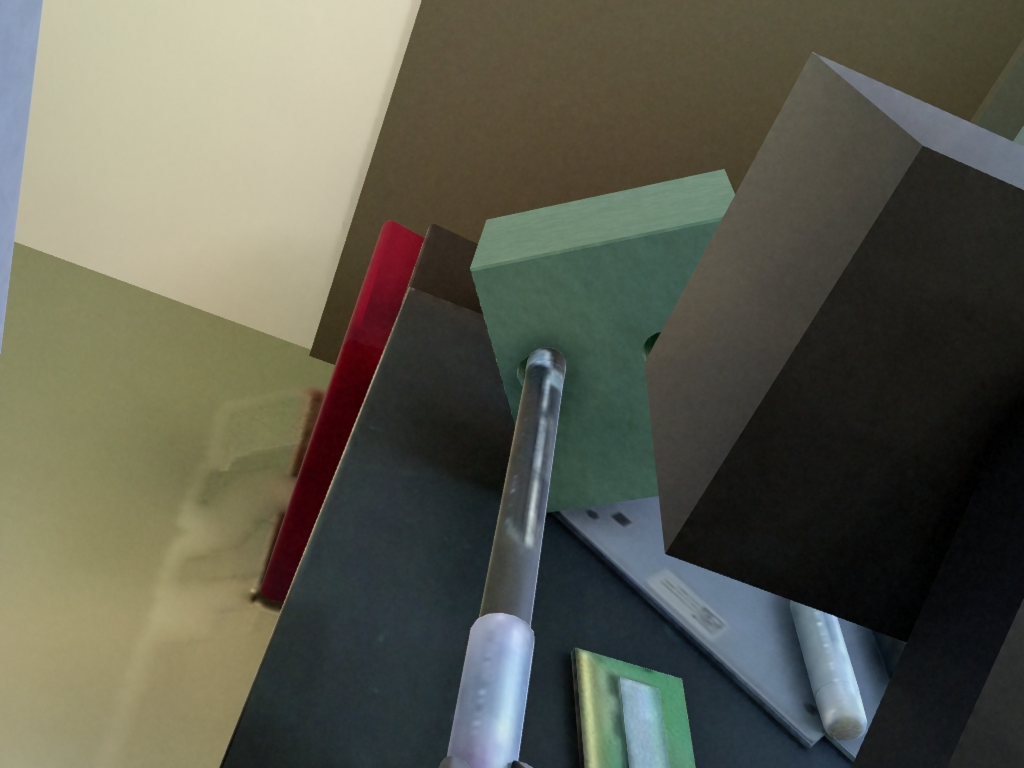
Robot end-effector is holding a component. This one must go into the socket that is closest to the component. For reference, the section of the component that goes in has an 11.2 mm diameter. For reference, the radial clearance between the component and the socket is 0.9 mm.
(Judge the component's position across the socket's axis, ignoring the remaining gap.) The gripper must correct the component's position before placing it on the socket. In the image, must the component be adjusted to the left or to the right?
To the left

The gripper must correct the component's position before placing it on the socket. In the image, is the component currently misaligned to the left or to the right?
To the right

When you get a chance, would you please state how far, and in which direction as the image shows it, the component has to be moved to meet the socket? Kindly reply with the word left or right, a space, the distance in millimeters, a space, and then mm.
left 1.9 mm

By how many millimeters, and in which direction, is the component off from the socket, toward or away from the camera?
6.0 mm toward the camera

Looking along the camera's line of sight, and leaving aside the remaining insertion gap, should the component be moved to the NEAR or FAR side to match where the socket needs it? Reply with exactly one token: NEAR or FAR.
FAR

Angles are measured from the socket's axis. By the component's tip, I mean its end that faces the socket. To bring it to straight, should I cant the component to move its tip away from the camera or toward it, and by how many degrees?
Tip away from the camera, 8.2°

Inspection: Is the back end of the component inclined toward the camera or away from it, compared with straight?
The back end is inclined 8.2° away from the camera.

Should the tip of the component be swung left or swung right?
It should be swung left.
